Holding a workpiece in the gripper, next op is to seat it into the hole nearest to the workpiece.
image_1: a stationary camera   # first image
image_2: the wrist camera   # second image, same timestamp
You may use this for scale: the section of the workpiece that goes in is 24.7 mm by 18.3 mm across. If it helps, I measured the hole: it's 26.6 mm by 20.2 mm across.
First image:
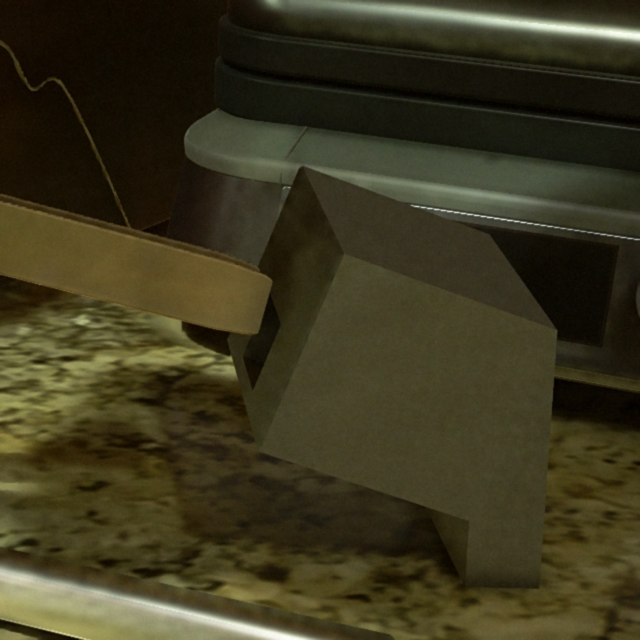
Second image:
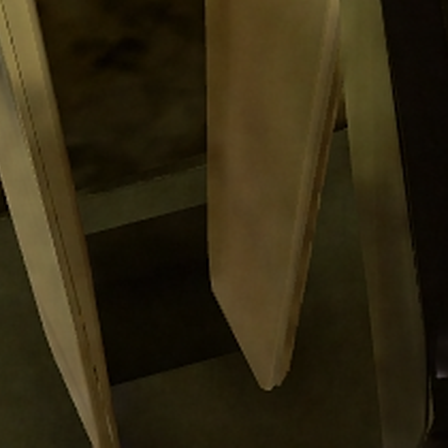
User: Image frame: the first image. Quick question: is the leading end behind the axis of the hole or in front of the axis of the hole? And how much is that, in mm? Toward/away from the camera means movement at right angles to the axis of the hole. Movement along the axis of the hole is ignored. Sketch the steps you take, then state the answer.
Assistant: Leading end at (258, 300), hole at (261, 340)
Gap along the axis ≈ 5.4 mm
Pushed straight in, it lands at (277, 307)
Its miss has a component of 3.9 px toward the viewer
Scale that way ≈ 0.83 px/mm
Offset = 3.9 / 0.83 = 4.7 mm
So: In front, 4.7 mm

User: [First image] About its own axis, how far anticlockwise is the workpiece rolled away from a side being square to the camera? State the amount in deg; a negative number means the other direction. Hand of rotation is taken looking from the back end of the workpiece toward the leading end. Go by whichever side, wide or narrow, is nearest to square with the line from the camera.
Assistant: -6

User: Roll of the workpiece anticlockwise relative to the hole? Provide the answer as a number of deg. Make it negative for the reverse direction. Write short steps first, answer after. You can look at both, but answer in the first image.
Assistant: Across its leading end, its midline runs from (250, 329) to (266, 272)
Matched to the hole, that would run from (250, 327) to (267, 273)
So it's rolled about 11° anticlockwise
So: 11

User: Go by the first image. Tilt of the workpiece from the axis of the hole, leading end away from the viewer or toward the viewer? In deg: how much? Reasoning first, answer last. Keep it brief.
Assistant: If it were straight, the workpiece would be seen about 77° from end-on
It's seen about 80° from end-on
Its back end leans 80 - 77 = 3° away from the viewer, so its leading end points toward the viewer
So: Toward, 3°

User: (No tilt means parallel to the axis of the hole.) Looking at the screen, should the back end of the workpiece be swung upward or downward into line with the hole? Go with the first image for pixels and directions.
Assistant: upward

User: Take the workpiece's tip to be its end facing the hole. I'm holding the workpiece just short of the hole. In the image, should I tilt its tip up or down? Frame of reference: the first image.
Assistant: Down
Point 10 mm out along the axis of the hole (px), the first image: (227, 329)
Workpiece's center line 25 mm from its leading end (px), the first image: (169, 277)
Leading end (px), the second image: (167, 371)
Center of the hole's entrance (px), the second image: (159, 292)
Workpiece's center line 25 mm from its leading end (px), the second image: (163, 318)
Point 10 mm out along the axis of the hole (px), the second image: (158, 277)
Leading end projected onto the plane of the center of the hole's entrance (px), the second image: (167, 377)

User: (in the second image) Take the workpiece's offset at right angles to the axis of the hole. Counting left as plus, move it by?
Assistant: 1.3 mm

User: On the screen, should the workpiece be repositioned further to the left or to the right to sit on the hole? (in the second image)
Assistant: It should be repositioned further to the left.
